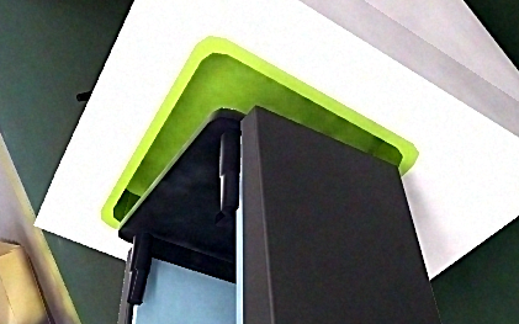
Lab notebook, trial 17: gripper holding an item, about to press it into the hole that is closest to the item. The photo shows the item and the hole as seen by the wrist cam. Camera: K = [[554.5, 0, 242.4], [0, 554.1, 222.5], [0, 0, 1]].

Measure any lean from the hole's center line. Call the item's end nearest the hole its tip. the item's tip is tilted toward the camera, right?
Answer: yes
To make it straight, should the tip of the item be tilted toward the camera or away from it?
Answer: The tip should be tilted 10° away from the camera.
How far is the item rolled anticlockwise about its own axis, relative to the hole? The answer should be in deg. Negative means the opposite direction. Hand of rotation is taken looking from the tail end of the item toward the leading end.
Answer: -2
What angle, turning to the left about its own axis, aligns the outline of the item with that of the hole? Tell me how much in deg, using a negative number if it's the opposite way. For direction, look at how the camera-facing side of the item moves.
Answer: +2
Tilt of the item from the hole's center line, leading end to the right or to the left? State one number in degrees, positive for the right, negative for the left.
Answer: -1
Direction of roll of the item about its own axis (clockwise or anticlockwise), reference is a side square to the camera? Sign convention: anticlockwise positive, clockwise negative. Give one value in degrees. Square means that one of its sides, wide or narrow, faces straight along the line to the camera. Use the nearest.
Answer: -32
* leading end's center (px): [248, 207]
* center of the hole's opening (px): [248, 189]
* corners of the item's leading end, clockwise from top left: [219, 99], [400, 185], [267, 277], [115, 227]
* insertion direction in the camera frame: [0.04, -0.72, 0.70]
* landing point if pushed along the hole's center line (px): [249, 188]
